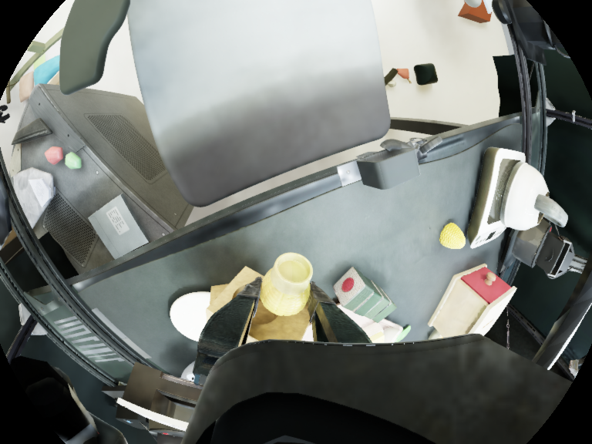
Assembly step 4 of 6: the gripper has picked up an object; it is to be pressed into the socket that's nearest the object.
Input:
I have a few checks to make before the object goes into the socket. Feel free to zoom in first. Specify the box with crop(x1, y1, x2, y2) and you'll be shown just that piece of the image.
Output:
crop(180, 200, 350, 370)
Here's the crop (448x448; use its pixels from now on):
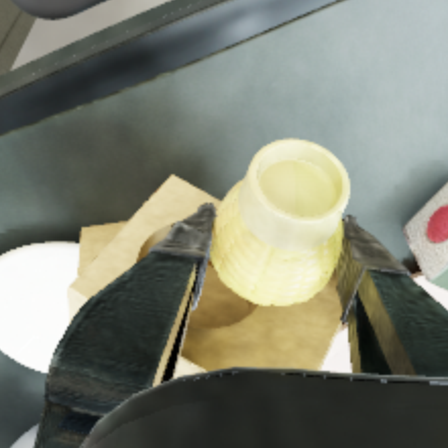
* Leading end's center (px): (271, 250)
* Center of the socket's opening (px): (201, 271)
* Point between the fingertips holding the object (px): (280, 218)
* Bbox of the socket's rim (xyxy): [135, 221, 265, 328]
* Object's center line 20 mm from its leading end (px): (284, 217)
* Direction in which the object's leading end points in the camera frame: [-0.23, 0.72, 0.66]
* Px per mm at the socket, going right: 3.3
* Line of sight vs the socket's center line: 34°
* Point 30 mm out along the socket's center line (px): (218, 211)
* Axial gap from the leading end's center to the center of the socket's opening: 11.0 mm
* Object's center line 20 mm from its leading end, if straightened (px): (288, 209)
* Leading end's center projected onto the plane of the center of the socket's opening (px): (262, 270)
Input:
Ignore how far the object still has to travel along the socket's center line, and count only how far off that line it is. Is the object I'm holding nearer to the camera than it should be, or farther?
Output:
It's farther than it should be.
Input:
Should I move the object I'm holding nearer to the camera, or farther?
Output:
I should move it nearer.
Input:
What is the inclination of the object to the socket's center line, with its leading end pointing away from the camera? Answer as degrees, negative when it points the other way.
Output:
9
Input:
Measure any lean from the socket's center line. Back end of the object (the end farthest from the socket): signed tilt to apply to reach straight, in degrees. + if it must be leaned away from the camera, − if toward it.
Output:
9°
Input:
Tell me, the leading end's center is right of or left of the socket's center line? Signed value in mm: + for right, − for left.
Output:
17.7
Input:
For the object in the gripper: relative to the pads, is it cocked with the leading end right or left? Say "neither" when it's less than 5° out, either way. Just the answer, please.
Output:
neither
